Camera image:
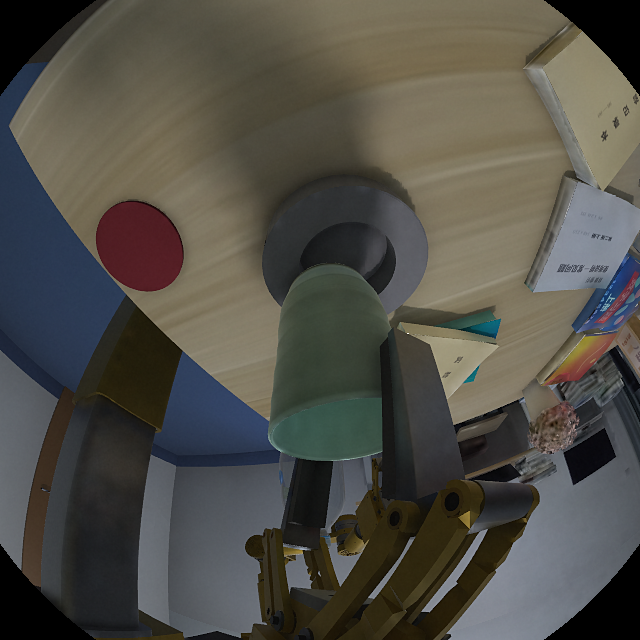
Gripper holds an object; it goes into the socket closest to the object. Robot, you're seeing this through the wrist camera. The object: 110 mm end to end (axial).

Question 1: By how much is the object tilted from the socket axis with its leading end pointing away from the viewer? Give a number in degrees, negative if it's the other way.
1.1

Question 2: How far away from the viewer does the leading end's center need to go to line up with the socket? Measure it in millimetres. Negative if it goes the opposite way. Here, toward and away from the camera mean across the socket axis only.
-17.8

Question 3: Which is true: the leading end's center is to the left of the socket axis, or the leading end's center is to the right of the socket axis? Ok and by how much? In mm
left, 19.0 mm

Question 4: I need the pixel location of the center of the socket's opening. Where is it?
(348, 268)

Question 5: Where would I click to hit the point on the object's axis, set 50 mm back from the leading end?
(335, 346)

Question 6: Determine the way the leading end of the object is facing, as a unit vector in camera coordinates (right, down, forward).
[-0.06, -0.69, 0.72]

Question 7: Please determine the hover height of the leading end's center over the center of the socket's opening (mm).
5.1 mm

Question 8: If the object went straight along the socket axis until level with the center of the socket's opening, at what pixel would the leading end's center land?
(327, 292)

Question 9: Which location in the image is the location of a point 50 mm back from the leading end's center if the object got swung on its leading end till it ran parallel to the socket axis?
(335, 347)

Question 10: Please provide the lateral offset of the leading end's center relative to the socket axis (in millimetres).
26.0 mm
